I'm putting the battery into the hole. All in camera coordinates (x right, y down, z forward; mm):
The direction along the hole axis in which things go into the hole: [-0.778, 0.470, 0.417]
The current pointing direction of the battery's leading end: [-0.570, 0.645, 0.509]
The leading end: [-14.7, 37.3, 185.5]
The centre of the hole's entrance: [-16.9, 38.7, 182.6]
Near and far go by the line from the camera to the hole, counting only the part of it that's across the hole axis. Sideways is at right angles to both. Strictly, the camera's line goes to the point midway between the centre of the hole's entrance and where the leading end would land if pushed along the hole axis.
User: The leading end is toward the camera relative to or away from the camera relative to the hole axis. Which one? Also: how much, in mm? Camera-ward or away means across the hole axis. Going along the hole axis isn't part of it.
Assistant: Away, 3.7 mm
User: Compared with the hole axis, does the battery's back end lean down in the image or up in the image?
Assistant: Up
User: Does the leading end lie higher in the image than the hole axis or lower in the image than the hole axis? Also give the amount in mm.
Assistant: Higher, 0.6 mm
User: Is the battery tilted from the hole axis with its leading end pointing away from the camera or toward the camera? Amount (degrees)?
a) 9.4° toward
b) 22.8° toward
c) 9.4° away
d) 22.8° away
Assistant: c
